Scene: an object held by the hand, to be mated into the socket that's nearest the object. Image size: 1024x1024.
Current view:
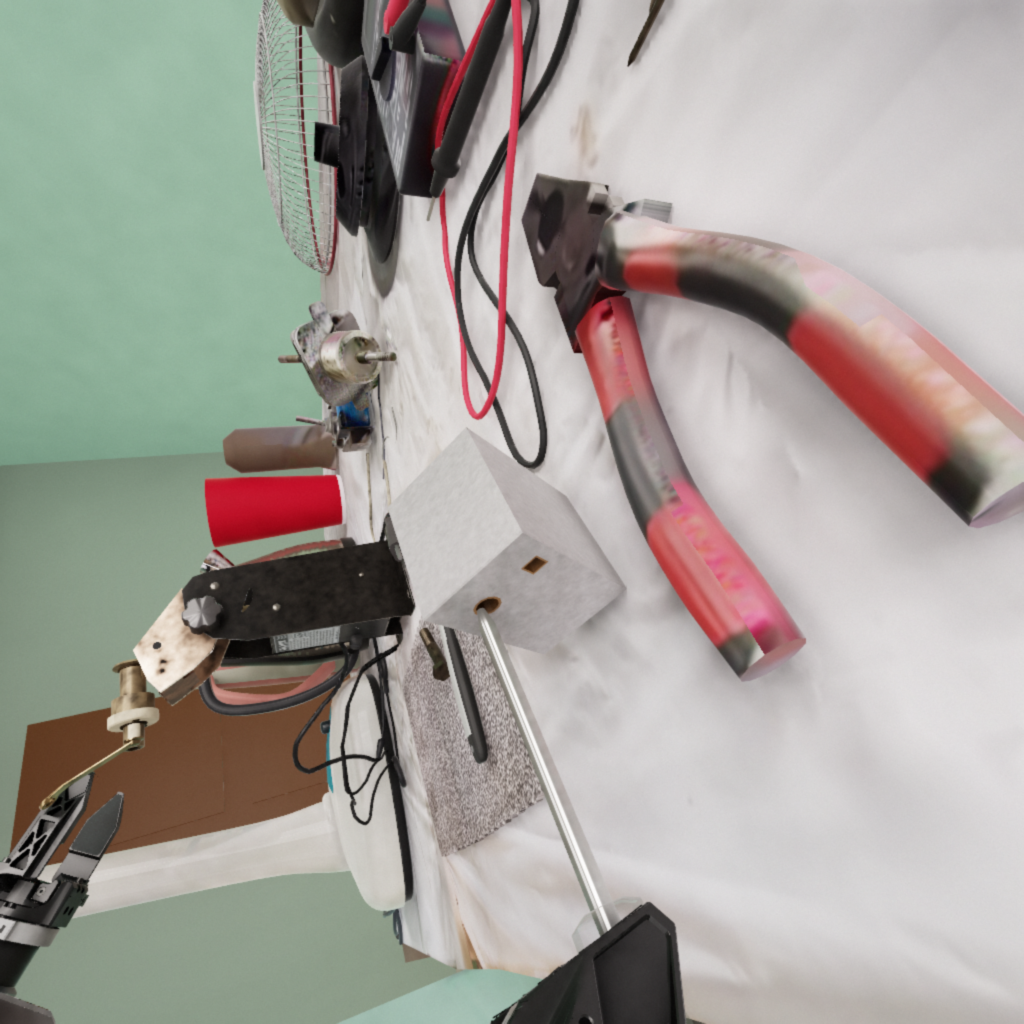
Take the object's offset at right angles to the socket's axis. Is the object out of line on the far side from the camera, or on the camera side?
On the camera side, 3.1 mm.
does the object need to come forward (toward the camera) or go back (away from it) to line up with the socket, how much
back, 3.1 mm
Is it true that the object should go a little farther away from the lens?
Yes
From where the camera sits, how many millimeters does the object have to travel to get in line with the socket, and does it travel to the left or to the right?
2.3 mm, to the right
